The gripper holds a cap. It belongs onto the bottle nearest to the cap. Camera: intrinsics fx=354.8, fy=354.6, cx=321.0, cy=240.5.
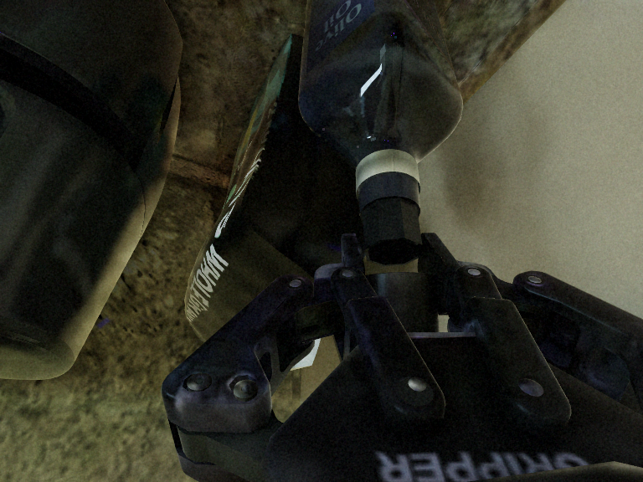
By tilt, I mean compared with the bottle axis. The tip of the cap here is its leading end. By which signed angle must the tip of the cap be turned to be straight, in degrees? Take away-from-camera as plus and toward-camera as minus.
+16°
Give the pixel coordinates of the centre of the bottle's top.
(393, 253)
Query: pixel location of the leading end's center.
(396, 277)
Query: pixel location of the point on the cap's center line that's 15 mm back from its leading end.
(397, 313)
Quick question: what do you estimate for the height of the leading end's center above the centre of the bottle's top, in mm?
12.6 mm
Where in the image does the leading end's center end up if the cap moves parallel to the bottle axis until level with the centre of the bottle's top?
(393, 252)
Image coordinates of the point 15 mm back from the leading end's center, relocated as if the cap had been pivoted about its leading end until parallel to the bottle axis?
(399, 311)
